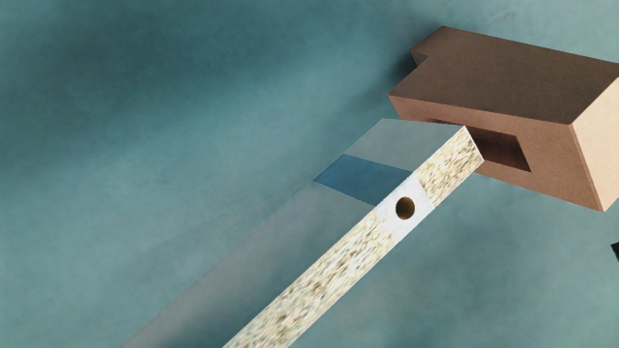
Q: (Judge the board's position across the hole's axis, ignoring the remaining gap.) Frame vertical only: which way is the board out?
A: Toward the top
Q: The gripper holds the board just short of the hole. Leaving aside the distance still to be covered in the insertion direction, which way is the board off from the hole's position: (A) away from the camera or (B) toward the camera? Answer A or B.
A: B
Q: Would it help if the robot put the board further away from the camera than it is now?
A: Yes
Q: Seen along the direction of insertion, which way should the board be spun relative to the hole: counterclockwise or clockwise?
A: It should be spun clockwise.
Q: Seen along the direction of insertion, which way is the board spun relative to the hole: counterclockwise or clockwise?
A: It's spun counterclockwise.
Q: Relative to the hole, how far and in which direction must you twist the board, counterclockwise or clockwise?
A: Twist it 7° clockwise.
